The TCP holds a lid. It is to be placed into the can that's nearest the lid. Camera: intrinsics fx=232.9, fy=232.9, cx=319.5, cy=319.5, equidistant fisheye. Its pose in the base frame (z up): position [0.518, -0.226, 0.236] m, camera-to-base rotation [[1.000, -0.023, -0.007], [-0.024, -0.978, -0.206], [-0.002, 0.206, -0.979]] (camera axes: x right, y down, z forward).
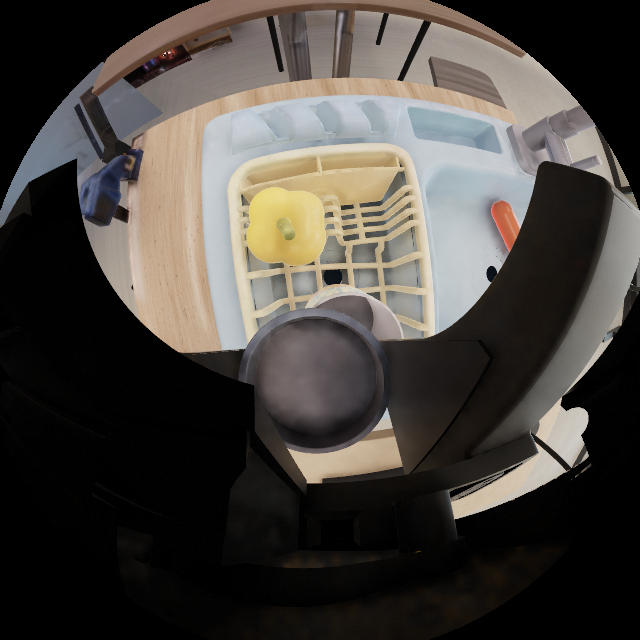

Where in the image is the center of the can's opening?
(350, 350)

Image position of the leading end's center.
(315, 380)

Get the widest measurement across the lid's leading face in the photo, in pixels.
124 px

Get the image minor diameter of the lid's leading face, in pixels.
118 px

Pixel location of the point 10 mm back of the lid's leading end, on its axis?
(313, 386)

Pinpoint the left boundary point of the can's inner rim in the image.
(295, 357)

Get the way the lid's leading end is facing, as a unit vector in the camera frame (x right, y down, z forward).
[0.04, -0.02, 1.00]

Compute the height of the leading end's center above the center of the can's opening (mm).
21.4 mm

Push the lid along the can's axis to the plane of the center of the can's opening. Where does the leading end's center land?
(315, 363)

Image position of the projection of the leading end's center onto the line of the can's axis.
(355, 365)

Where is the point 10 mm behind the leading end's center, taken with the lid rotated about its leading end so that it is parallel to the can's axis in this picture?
(314, 390)

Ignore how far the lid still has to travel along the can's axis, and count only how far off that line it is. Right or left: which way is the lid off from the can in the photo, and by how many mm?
Left, 19.4 mm

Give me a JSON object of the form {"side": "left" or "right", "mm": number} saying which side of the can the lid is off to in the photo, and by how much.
{"side": "left", "mm": 19.4}

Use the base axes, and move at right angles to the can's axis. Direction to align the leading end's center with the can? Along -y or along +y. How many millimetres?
+y, 7.1 mm

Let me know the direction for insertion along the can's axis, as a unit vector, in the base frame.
[0.00, 0.00, -1.00]

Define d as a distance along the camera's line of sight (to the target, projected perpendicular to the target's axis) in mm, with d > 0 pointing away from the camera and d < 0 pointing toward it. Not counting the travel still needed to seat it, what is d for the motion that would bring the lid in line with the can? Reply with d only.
-4.7

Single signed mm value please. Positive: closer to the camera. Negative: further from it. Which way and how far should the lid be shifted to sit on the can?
4.7

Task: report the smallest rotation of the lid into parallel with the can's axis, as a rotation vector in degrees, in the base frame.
[11, 2, 0]

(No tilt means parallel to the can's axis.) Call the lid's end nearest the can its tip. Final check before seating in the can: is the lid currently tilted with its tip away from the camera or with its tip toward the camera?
It is tilted with its tip 11° away from the camera.

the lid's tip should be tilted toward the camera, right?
yes
